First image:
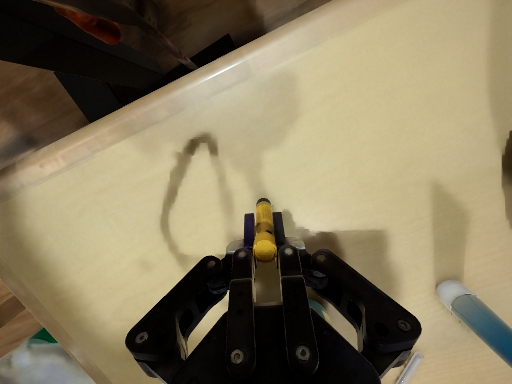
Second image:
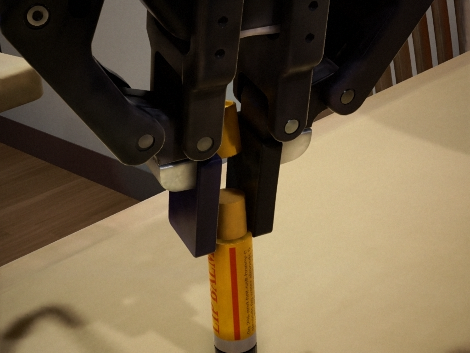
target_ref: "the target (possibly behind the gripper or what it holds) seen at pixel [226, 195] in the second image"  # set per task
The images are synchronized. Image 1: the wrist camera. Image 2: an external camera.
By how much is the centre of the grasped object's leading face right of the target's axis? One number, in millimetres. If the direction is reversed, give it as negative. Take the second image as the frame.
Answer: -2
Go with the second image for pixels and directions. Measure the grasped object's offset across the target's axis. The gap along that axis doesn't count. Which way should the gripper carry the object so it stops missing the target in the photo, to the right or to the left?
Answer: It should carry it to the right.
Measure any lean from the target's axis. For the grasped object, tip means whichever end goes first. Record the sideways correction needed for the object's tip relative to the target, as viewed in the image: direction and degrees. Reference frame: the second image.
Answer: Left, 4°
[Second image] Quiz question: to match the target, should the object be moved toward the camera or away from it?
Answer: Toward it
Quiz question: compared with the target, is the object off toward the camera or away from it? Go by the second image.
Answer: Away from it
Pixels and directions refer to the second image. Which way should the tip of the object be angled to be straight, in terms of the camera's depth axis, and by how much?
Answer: Away from the camera, 8°
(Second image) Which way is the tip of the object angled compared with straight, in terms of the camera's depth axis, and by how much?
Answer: Toward the camera, 8°
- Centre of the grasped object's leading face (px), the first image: (264, 242)
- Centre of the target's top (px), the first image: (265, 236)
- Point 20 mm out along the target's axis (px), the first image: (266, 251)
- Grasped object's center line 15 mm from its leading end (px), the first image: (264, 251)
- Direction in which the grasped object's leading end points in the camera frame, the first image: [0.03, -0.17, 0.99]
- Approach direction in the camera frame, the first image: [0.01, -0.31, 0.95]
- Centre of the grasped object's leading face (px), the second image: (217, 153)
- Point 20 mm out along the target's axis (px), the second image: (223, 136)
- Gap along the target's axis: 14 mm
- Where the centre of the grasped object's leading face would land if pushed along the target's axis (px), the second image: (220, 192)
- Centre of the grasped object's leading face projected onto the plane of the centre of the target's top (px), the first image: (264, 233)
